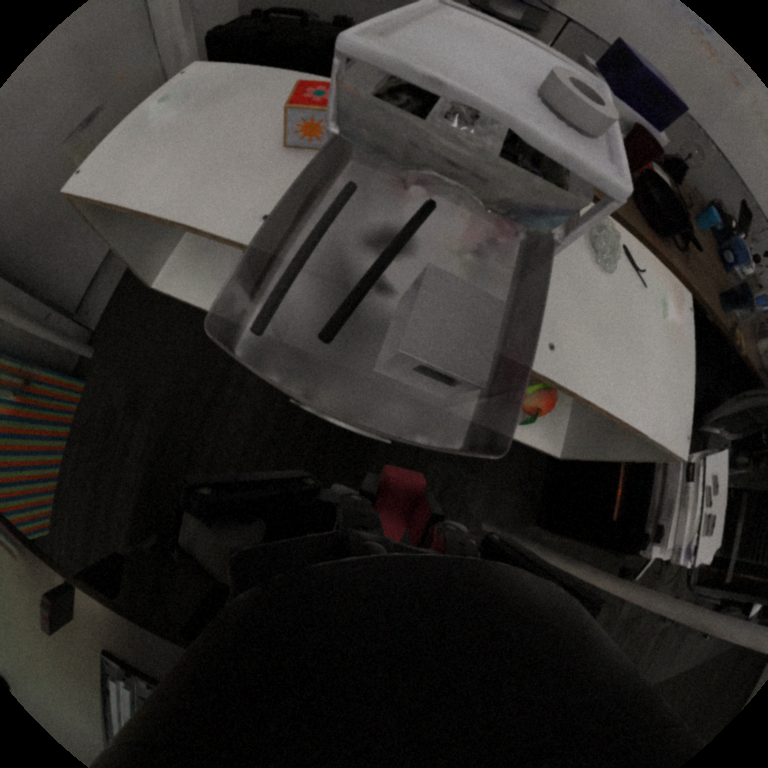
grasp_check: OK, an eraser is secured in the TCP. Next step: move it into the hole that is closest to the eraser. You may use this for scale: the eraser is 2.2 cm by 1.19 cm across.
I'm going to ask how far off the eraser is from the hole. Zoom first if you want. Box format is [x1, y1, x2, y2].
[250, 330, 530, 610]
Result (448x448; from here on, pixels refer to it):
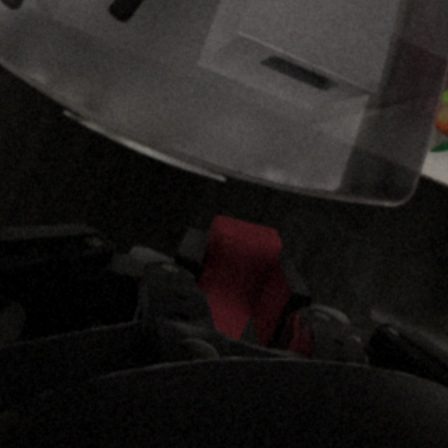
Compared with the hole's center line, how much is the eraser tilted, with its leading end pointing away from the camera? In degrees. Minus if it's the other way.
-25
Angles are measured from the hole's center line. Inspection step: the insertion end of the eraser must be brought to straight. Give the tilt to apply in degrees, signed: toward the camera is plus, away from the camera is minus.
-25°
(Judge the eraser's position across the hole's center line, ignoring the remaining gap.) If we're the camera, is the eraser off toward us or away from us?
away from us
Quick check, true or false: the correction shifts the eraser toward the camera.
True
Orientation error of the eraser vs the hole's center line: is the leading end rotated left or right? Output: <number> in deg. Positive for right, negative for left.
3
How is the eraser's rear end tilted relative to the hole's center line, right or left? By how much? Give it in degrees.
left, 3°
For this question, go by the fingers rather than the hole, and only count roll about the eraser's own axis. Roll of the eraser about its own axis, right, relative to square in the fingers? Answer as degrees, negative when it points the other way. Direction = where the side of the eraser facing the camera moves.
10
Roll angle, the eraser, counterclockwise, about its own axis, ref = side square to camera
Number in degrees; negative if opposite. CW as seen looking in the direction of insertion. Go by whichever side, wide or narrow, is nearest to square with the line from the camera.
-18
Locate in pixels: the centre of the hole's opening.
x=300, y=74
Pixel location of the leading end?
x=249, y=229
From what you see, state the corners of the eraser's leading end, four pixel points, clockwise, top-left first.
x=215, y=211, x=278, y=227, x=284, y=246, x=218, y=230
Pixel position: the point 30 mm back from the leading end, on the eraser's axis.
x=218, y=301
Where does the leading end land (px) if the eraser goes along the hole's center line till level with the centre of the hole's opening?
x=298, y=80
